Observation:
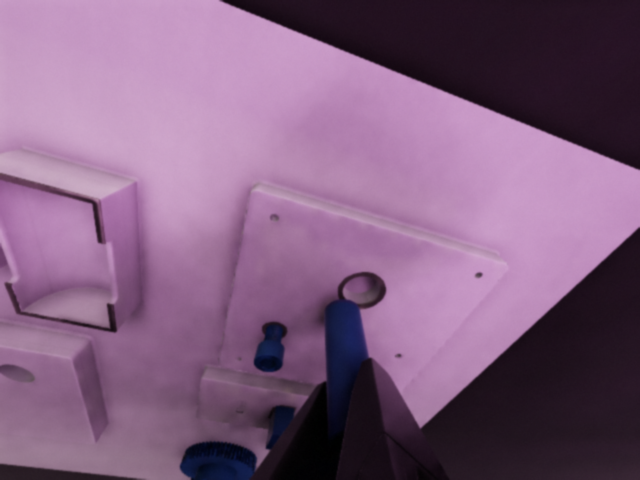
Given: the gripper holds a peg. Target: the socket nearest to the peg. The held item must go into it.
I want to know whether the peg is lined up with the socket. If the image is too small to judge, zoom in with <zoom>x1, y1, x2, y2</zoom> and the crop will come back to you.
<zoom>260, 240, 460, 440</zoom>
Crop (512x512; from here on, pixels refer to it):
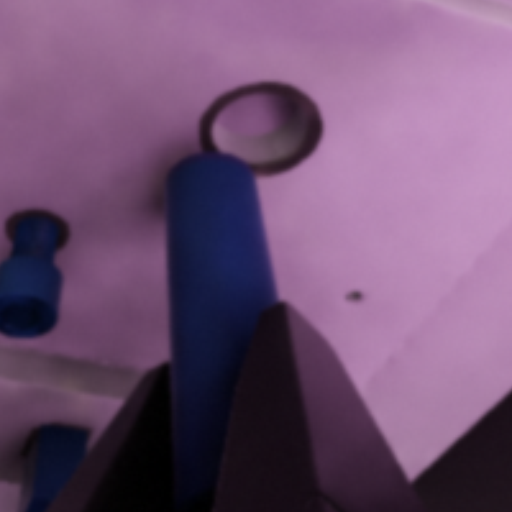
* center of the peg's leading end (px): (209, 183)
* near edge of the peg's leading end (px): (203, 149)
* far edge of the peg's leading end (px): (215, 214)
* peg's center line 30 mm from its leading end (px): (228, 350)
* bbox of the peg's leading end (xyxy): [163, 149, 255, 215]
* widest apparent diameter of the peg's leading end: 92 px
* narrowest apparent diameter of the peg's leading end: 65 px
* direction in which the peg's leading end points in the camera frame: [-0.01, -0.51, 0.86]
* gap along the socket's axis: 5.5 mm
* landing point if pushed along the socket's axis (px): (207, 160)

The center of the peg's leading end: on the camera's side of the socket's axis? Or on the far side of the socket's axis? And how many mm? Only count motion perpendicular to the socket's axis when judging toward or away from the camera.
far side, 5.4 mm

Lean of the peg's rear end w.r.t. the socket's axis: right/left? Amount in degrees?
right, 0.5°

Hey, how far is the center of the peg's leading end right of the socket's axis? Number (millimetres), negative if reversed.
-10.1
